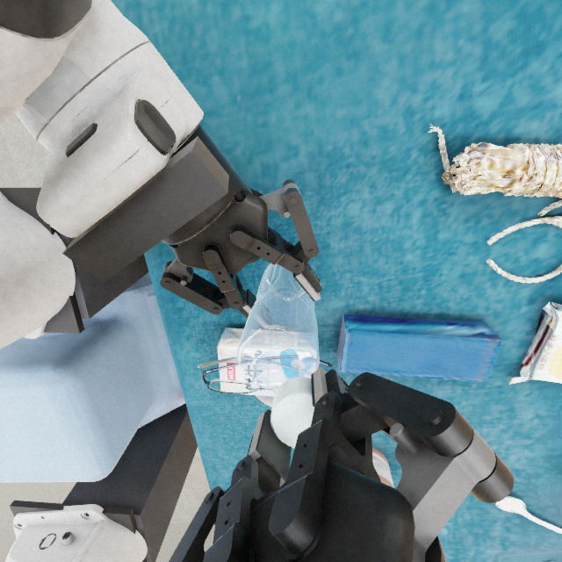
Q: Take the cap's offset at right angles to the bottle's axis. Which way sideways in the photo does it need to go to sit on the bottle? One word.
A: left

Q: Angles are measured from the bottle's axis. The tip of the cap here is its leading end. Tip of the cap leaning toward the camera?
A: No

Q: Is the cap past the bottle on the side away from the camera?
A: Yes
